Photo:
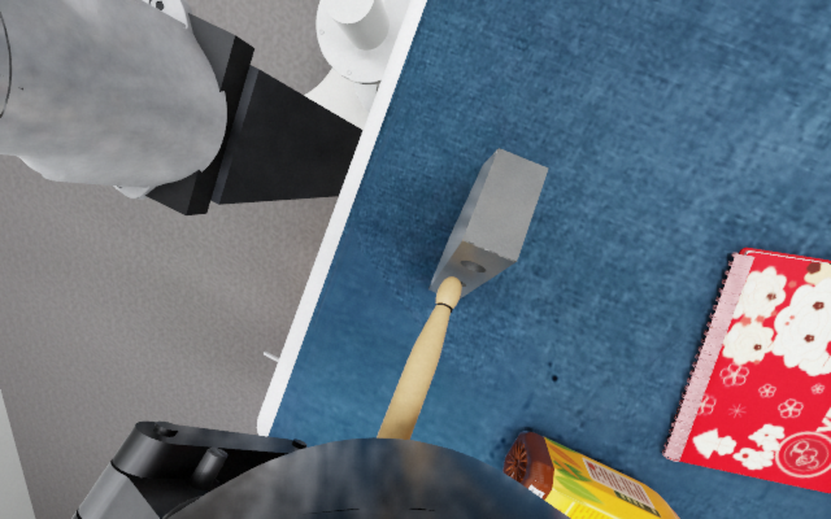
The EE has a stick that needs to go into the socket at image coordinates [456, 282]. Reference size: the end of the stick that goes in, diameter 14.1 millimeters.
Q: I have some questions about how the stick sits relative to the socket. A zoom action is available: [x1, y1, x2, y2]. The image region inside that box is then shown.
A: [370, 200, 530, 360]
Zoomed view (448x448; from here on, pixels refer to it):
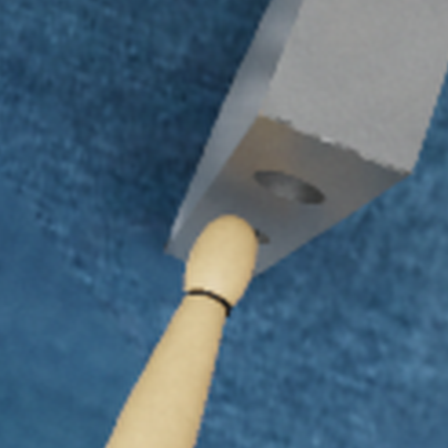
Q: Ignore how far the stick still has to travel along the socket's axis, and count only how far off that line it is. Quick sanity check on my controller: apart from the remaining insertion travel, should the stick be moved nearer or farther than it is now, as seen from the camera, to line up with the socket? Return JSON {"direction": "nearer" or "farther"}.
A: {"direction": "farther"}
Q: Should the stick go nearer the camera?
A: No
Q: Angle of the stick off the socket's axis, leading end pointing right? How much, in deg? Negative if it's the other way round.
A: 0
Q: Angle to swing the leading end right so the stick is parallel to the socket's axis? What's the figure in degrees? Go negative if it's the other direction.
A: 0
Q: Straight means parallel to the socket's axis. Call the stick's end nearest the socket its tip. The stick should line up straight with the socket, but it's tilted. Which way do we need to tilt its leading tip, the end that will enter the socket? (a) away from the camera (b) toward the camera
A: b
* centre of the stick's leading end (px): (238, 220)
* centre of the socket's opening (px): (242, 231)
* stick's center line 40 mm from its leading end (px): (176, 380)
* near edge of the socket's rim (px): (245, 224)
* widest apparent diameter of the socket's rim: 61 px
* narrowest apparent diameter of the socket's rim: 15 px
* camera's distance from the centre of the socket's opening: 23.8 cm
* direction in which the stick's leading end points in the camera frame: [0.37, -0.79, 0.49]
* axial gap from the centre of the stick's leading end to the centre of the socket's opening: 5 mm
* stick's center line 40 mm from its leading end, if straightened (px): (172, 389)
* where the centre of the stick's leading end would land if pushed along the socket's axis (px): (245, 201)
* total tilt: 15 degrees
